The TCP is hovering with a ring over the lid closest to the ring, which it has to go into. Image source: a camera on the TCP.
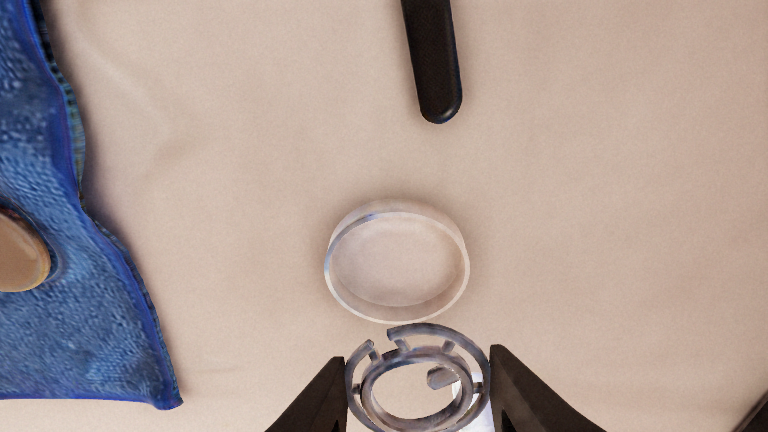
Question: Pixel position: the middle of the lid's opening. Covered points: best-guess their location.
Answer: (396, 273)
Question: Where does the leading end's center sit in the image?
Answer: (414, 381)
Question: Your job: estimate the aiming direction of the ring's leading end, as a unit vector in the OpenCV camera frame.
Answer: [0.03, -0.42, 0.91]
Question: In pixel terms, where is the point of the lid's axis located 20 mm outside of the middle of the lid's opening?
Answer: (397, 319)
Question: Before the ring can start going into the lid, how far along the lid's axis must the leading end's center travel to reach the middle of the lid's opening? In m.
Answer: 0.0370 m
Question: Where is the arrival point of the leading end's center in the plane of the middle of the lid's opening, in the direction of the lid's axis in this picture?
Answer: (409, 285)
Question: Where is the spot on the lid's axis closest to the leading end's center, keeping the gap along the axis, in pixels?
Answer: (397, 369)
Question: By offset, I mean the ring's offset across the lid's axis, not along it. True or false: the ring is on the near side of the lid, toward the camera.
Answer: False
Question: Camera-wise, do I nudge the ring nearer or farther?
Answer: nearer
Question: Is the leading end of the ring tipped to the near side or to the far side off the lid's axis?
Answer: far side
